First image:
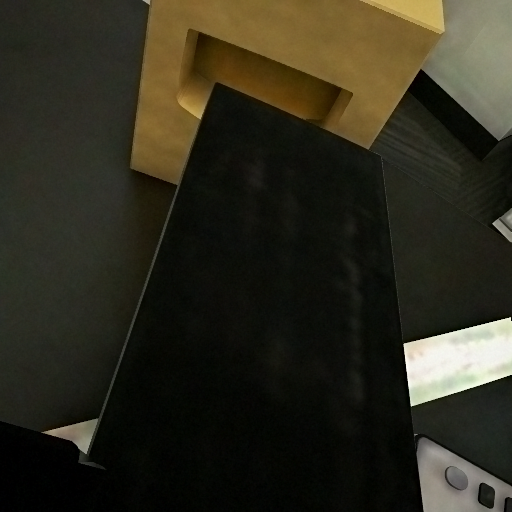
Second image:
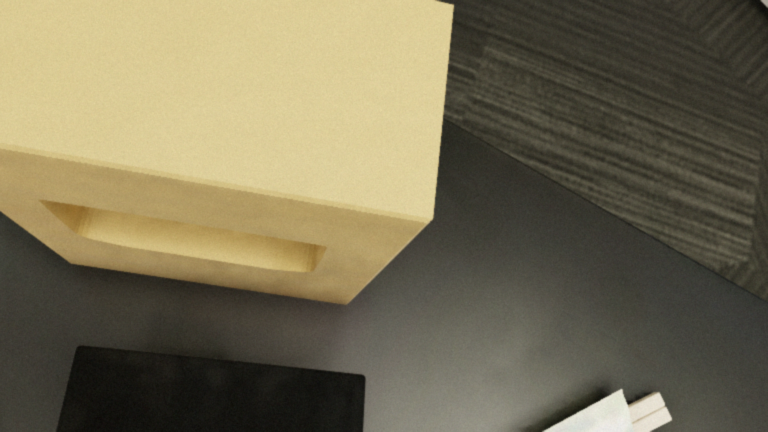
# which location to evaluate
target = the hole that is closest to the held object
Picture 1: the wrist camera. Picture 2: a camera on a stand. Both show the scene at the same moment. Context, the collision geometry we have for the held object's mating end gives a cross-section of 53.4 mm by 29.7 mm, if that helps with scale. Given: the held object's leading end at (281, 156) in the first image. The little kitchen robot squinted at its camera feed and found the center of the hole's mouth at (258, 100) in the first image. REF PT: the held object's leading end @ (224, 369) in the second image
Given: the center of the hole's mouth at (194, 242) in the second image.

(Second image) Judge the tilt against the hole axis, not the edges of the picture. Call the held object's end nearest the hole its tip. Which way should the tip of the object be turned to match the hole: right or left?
Right
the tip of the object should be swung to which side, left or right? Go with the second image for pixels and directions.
right
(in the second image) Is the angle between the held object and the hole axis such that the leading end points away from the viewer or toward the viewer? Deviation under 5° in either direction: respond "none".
away
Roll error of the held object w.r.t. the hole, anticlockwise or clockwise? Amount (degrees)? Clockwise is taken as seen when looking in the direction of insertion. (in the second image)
clockwise, 5°
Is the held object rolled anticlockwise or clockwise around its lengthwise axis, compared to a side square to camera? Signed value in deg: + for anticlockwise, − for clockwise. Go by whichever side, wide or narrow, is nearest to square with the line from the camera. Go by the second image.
-2
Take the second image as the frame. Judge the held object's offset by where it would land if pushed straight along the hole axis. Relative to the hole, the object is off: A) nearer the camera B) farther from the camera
A
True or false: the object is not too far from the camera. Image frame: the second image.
True
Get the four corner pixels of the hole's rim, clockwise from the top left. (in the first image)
(188, 26), (354, 92), (316, 162), (172, 108)
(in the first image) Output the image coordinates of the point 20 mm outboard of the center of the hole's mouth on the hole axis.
(246, 137)
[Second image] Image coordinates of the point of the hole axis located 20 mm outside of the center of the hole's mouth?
(174, 332)
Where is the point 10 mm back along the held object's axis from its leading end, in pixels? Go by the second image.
(217, 420)
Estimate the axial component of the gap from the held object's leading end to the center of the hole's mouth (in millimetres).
26.3 mm
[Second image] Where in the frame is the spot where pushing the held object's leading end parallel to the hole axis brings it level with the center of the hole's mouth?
(248, 248)
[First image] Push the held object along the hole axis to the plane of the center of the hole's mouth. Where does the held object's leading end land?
(293, 106)
